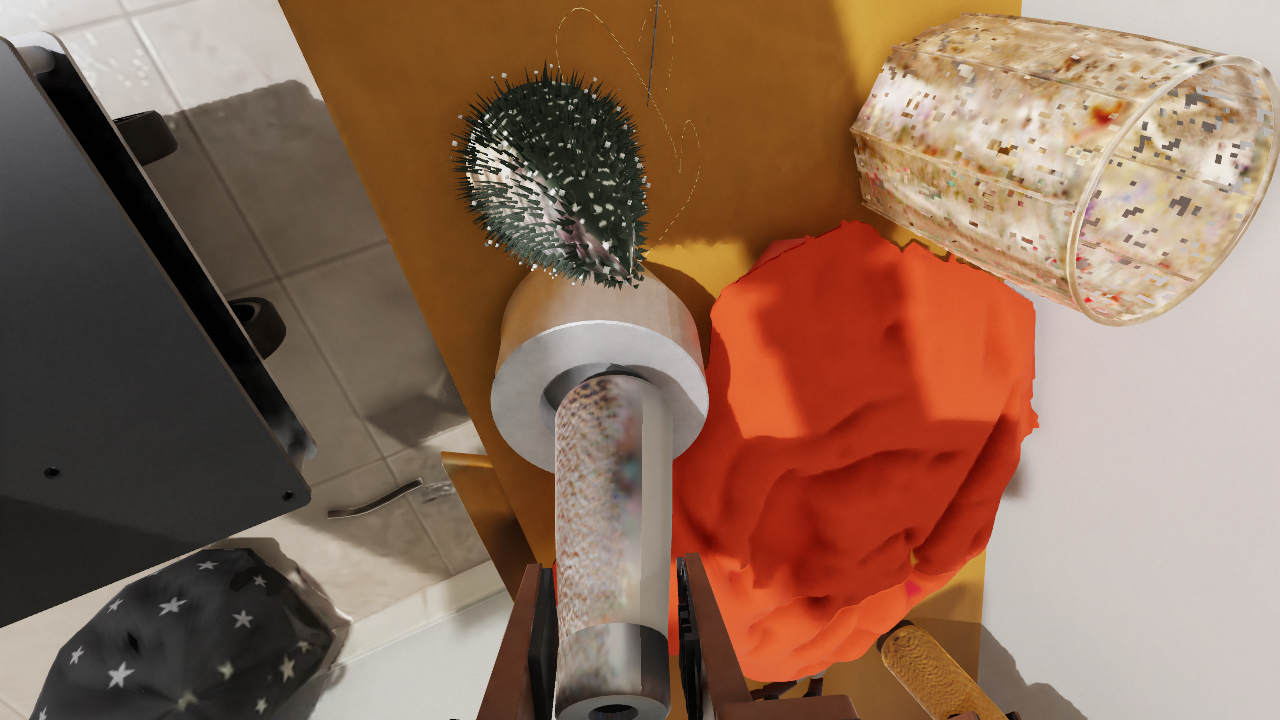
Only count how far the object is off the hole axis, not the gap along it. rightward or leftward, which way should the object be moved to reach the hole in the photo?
leftward
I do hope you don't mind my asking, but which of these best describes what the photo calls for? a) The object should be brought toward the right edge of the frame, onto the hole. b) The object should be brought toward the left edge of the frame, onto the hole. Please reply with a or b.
b
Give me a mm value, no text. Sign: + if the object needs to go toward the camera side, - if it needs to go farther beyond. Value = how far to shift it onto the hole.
-10
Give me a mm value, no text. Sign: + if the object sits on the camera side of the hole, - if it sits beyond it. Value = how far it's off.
10
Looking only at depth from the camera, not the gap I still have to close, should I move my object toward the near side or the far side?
Toward the far side.
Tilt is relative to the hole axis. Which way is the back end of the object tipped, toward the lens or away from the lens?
Away from the lens
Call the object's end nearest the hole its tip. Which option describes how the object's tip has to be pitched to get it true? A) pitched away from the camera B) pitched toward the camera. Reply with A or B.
A
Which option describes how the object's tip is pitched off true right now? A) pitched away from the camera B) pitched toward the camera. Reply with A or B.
B
